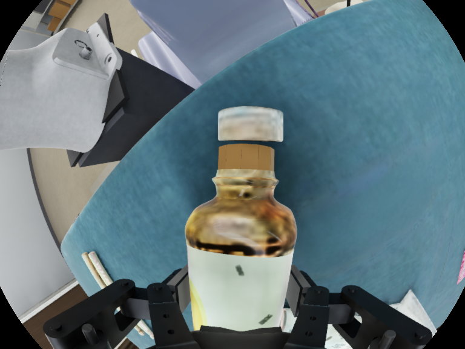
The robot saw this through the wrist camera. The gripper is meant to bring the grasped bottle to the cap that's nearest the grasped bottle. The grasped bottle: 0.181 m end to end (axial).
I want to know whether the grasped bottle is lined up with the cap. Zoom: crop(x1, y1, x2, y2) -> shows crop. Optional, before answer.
crop(110, 119, 340, 349)
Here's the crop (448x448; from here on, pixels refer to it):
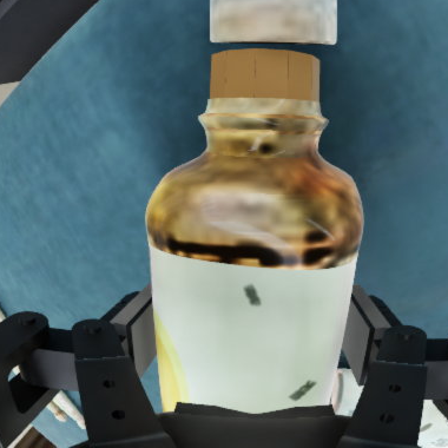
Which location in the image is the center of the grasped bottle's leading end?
(265, 59)
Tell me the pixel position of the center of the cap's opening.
(273, 42)
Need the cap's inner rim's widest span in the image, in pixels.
112 px
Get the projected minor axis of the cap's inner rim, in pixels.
2 px
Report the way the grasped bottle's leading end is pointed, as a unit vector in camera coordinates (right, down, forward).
[0.03, -1.00, 0.03]
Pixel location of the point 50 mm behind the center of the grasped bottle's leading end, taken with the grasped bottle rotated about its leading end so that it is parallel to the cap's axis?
(261, 203)
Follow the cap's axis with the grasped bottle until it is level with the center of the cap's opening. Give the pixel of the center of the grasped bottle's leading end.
(265, 42)
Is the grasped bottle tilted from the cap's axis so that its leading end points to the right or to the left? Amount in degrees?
0 degrees
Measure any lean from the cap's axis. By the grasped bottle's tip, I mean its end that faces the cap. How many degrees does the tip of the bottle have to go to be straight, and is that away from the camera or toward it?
12°, toward the camera
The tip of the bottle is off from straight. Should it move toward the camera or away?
toward
